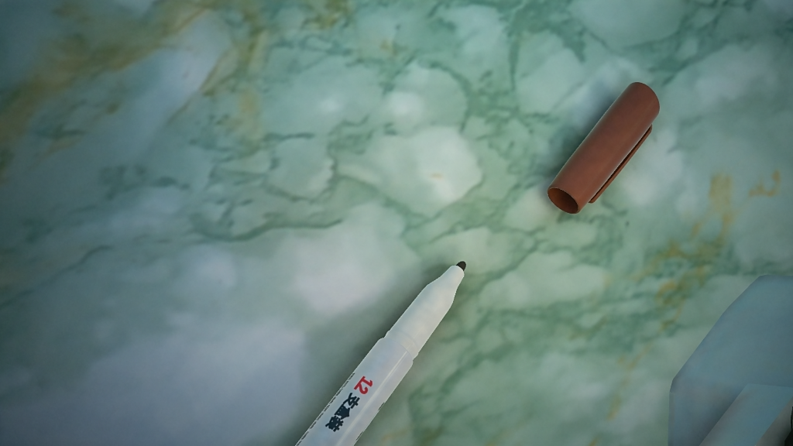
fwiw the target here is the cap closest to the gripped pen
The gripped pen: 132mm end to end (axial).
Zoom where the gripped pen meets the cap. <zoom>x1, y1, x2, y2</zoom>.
<zoom>410, 140, 680, 410</zoom>
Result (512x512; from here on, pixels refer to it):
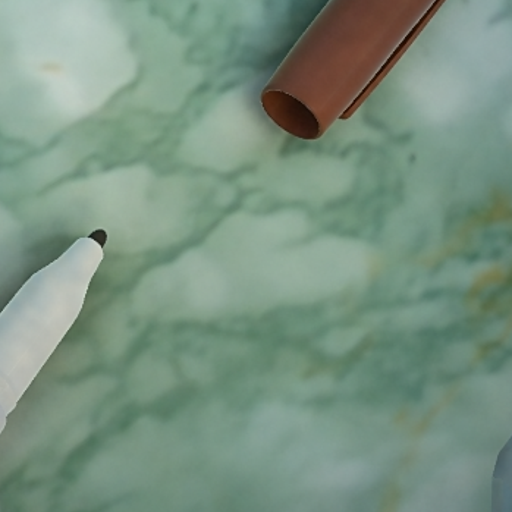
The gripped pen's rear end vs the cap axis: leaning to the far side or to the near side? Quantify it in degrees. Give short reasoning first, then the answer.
If it were straight, the gripped pen would be seen about 69° from end-on
It's seen about 56° from end-on
Its rear end leans 69 - 56 = 13° to the near side, so its leading end points to the far side
Final answer: near side, 13°
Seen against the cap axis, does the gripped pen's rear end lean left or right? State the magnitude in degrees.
right, 2°
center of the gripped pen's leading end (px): (103, 231)
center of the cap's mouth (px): (290, 114)
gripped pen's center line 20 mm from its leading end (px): (26, 332)
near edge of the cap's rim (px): (301, 102)
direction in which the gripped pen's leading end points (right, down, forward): [0.54, -0.64, 0.55]
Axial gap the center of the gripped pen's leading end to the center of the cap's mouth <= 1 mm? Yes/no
no
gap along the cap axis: 31.8 mm
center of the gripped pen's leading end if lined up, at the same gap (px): (160, 277)
